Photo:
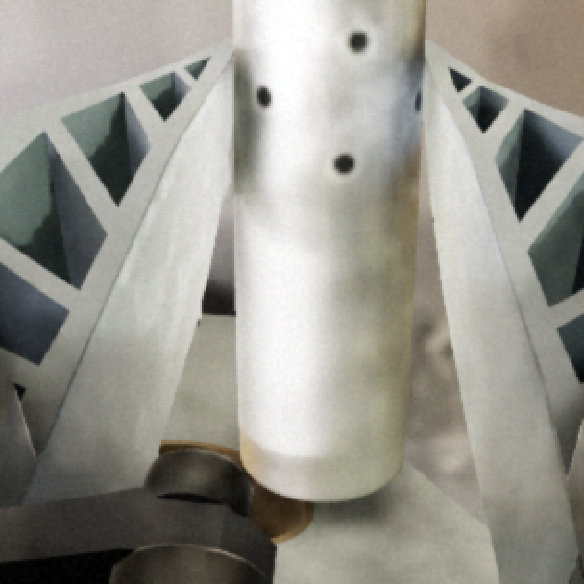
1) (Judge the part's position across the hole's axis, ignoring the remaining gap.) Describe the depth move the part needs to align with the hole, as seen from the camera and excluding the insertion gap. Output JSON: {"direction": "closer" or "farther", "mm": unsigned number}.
{"direction": "closer", "mm": 9.4}

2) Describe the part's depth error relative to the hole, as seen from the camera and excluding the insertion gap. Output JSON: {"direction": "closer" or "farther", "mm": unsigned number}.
{"direction": "farther", "mm": 9.4}

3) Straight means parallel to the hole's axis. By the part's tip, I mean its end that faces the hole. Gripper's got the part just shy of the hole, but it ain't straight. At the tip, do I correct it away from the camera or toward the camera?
Toward

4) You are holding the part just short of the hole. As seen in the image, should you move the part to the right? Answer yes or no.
No

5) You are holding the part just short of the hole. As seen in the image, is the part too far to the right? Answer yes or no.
Yes

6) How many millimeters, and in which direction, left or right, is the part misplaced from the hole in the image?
13.4 mm, right

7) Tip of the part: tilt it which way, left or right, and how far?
11° to the left

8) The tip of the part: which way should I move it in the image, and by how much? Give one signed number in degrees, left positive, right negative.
11°

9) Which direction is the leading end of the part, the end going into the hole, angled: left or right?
right
